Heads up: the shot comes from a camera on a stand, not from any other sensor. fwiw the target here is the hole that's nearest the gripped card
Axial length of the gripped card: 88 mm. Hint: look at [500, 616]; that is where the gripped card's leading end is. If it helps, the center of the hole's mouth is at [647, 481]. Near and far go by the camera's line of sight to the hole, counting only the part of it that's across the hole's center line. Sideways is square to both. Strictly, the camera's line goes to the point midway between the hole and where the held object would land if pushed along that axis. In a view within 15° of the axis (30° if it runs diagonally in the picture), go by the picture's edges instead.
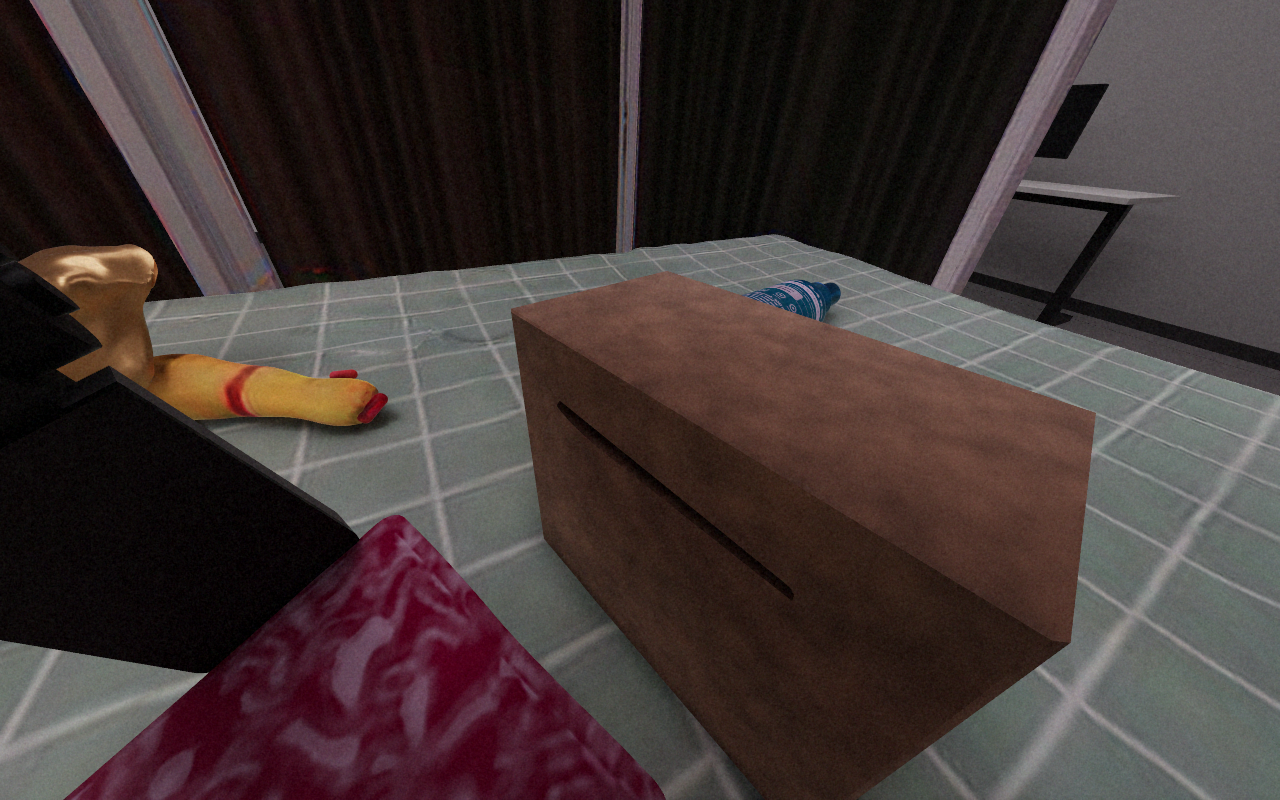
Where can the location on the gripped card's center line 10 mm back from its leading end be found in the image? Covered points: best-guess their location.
[435, 692]
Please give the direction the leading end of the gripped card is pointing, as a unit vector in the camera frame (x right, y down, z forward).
[0.60, -0.64, 0.48]
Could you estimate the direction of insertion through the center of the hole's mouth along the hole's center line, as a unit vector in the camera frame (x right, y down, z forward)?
[0.72, -0.36, 0.59]
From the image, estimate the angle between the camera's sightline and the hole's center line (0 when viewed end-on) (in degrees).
58.8
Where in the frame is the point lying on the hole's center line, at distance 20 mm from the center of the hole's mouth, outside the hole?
[560, 539]
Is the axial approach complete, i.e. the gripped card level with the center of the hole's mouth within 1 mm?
No
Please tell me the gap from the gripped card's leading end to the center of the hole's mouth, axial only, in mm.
33.4
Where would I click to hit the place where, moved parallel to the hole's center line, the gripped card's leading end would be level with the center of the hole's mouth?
[672, 490]
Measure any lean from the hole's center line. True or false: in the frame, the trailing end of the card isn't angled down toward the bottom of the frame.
False
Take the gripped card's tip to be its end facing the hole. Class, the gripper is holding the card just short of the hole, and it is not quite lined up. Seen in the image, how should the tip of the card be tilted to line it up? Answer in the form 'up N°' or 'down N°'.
down 15.7°
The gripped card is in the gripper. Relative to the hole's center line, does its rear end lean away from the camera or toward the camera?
Away
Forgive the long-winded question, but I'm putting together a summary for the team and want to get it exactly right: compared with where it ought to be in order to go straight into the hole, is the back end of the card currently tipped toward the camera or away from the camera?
Away
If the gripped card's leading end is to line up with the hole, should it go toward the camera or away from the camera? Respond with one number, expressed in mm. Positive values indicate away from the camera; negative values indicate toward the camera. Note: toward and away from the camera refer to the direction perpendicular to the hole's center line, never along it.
5.3
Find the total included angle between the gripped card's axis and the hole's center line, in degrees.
18.8
